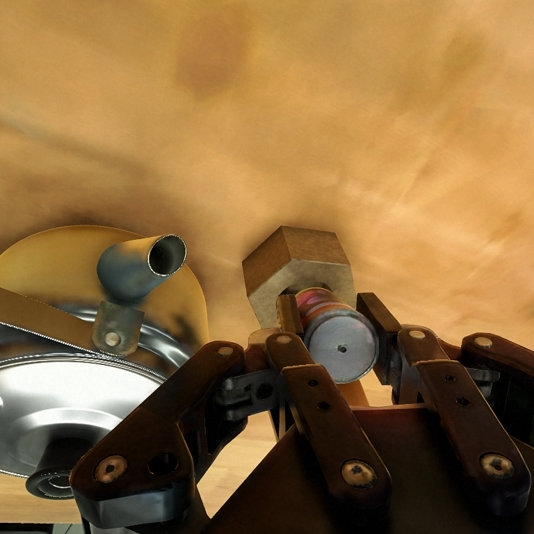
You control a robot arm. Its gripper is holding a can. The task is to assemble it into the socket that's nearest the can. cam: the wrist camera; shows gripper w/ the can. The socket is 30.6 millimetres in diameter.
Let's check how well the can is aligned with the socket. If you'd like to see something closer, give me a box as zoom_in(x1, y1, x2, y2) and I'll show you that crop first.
zoom_in(190, 210, 420, 440)
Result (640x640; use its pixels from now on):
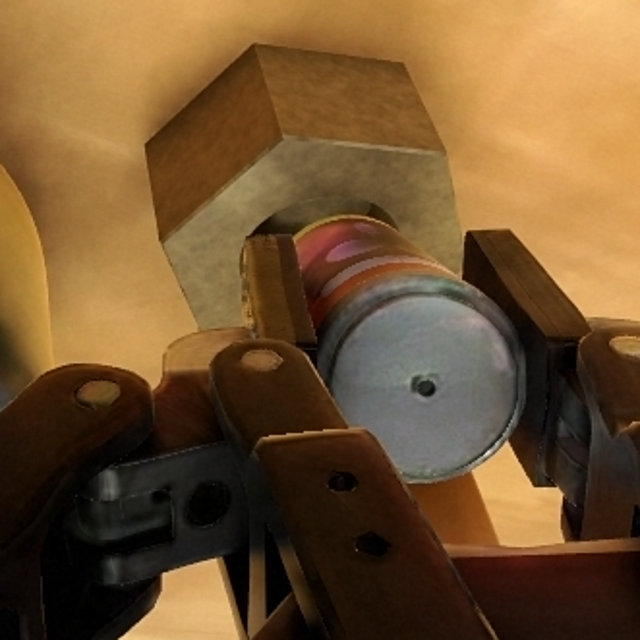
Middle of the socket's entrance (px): [320, 256]
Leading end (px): [347, 288]
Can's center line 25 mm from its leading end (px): [370, 325]
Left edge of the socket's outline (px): [241, 280]
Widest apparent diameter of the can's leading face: 154 px
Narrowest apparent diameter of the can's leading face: 148 px
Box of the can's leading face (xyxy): [270, 213, 424, 362]
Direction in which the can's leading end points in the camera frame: [-0.02, -0.11, 0.99]
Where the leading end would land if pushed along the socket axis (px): [334, 248]
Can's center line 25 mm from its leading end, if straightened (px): [384, 401]
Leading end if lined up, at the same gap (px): [332, 296]
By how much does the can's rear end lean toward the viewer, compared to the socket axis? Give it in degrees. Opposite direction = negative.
34
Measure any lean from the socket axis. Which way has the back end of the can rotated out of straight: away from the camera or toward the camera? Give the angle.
Toward the camera, 34°
